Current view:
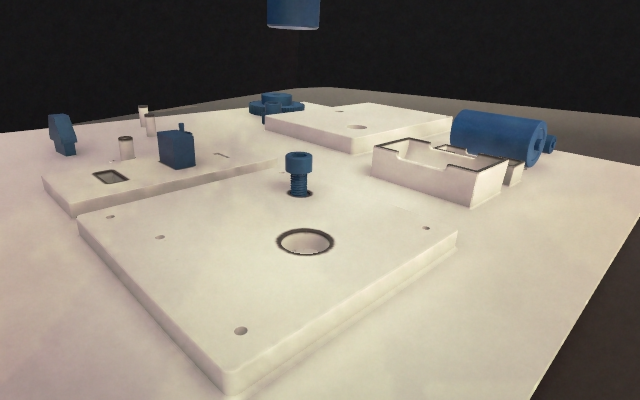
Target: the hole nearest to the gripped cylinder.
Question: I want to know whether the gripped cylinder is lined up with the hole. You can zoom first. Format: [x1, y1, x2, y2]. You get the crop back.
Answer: [30, 0, 410, 380]
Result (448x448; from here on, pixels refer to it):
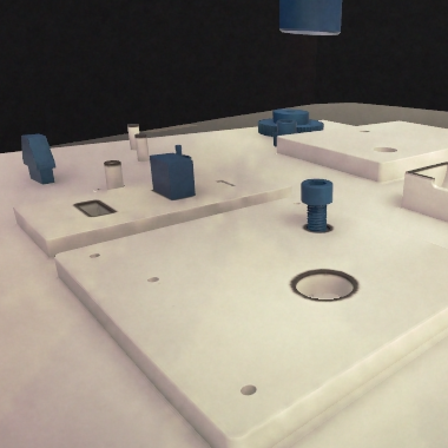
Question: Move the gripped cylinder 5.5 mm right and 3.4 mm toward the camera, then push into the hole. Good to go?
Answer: Yes. It's already straight, so go ahead.
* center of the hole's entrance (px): x=324, y=284
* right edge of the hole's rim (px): x=353, y=284
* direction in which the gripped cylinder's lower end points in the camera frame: [-0.06, 0.93, 0.37]
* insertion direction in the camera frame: [-0.04, 0.93, 0.38]
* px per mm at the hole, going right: 3.2
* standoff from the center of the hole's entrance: 72.0 mm
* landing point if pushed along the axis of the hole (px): x=307, y=279
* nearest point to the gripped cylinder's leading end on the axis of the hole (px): x=331, y=34
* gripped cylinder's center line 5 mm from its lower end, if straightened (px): x=310, y=12
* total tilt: 1°
